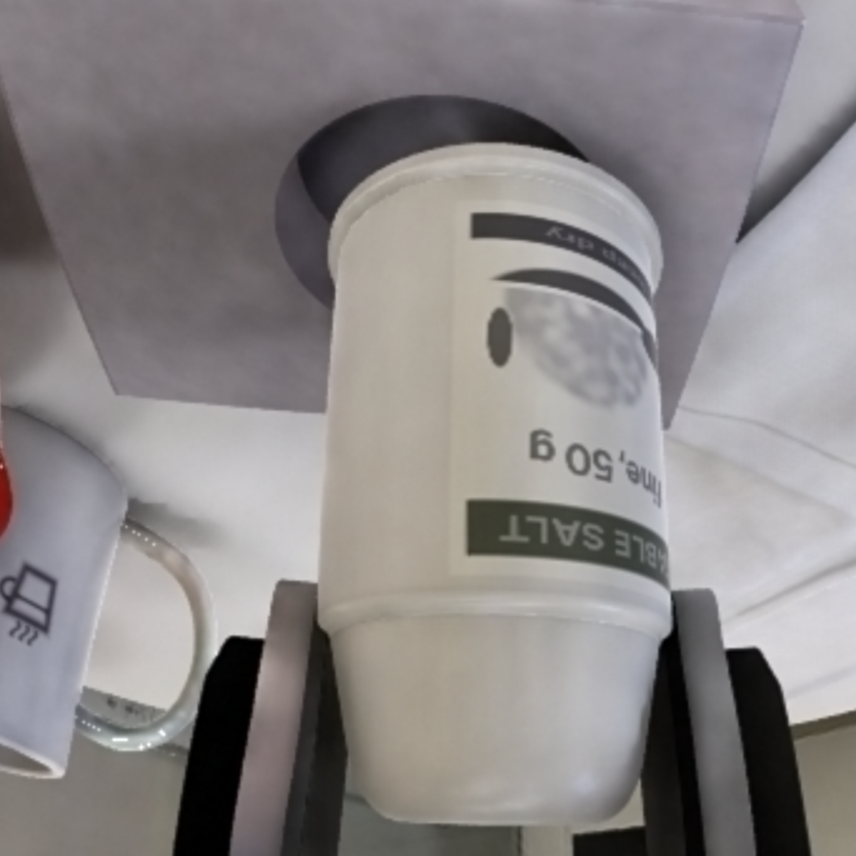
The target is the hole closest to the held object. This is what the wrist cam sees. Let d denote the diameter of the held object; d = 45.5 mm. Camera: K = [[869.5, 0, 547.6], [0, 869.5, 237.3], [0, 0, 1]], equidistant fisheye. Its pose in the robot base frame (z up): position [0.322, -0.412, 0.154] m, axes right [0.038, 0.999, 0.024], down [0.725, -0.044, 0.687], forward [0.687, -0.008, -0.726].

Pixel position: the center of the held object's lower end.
[494, 259]
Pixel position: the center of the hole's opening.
[442, 238]
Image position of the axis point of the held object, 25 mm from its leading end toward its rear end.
[490, 423]
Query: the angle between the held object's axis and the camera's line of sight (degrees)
53
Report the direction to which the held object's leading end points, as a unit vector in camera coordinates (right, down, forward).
[-0.01, -0.78, 0.63]
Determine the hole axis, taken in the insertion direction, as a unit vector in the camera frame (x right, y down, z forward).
[-0.02, -0.69, 0.73]
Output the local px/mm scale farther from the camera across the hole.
5.0
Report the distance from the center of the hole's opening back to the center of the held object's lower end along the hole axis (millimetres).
6.3
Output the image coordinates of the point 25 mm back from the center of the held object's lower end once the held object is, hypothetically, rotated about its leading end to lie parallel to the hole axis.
[491, 408]
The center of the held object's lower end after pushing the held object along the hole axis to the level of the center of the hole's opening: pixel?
[495, 227]
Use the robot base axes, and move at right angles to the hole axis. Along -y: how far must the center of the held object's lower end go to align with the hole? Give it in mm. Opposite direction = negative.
7.8
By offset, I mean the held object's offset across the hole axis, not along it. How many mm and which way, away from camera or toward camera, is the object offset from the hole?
2.6 mm toward the camera.
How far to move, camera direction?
2.6 mm away from the camera.
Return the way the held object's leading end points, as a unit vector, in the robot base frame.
[-0.13, 0.02, -0.99]
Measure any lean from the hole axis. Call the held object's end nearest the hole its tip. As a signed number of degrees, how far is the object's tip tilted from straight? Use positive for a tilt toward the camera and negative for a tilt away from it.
+8°
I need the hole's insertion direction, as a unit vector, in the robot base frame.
[0.00, 0.00, -1.00]
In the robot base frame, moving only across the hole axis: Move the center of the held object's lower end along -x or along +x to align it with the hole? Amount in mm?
1.5 mm +x
